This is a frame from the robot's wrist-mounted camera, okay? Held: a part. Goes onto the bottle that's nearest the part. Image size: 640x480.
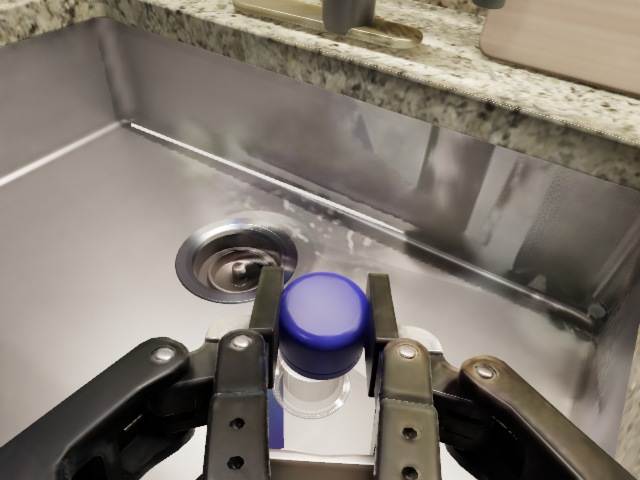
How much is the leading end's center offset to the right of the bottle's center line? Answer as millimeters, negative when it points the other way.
+2.4

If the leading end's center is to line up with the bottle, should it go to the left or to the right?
Left

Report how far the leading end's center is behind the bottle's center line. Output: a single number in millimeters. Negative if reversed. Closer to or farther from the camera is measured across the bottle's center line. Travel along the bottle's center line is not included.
-0.2

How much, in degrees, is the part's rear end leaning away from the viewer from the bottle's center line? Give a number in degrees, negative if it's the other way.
-4

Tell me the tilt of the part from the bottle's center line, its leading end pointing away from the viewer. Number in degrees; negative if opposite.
+4
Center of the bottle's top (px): x=313, y=350
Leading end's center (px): x=320, y=340
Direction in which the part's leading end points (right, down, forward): [-0.05, 0.68, 0.73]
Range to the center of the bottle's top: 17.6 cm
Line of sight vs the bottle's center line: 34°
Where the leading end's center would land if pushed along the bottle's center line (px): x=320, y=351
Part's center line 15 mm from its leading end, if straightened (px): x=322, y=313
